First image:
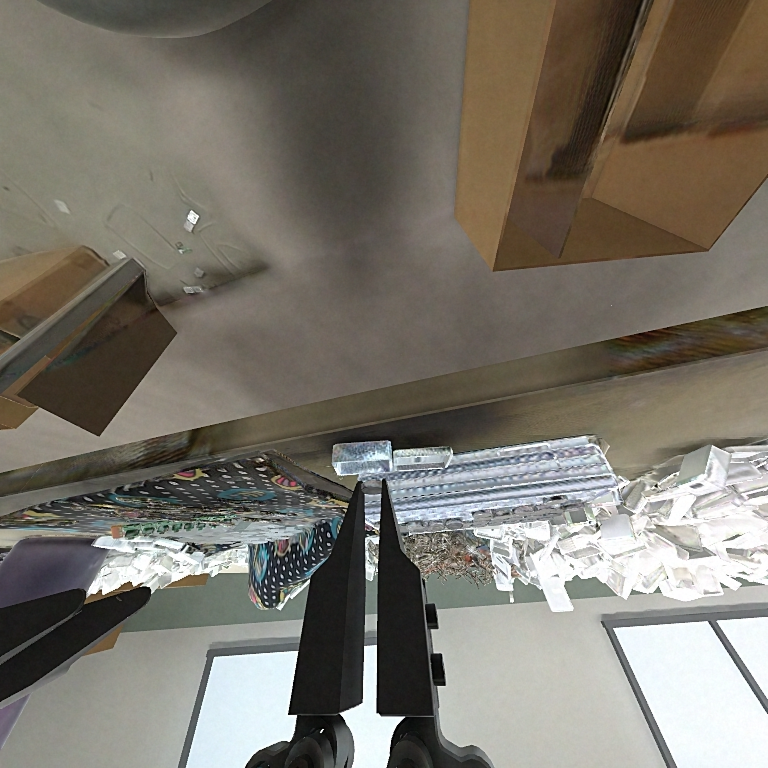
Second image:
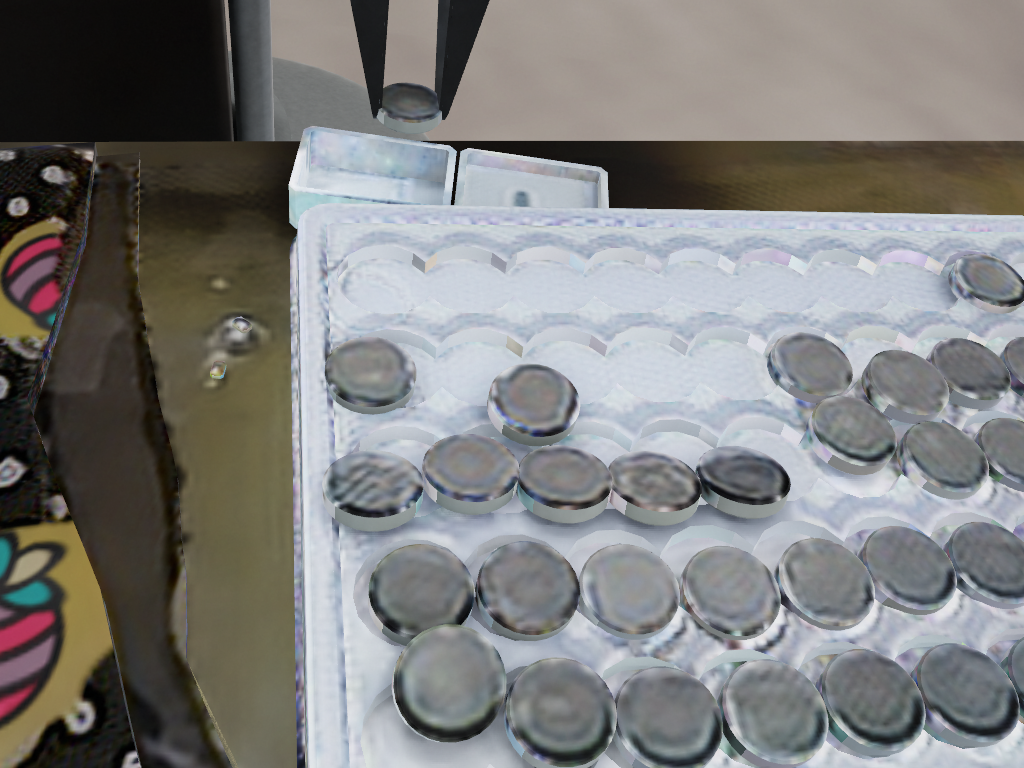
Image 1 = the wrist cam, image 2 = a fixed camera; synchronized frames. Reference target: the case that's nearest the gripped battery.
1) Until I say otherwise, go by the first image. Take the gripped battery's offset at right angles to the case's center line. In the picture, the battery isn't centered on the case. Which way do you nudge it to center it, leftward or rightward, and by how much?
Leftward, 4 mm

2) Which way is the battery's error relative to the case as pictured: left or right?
Right

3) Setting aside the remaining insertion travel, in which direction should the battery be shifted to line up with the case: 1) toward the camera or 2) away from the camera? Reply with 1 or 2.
2

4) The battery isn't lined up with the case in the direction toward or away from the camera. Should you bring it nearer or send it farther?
Farther

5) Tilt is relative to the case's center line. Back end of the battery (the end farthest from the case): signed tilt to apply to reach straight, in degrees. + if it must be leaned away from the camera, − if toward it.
2°

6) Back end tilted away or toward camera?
toward
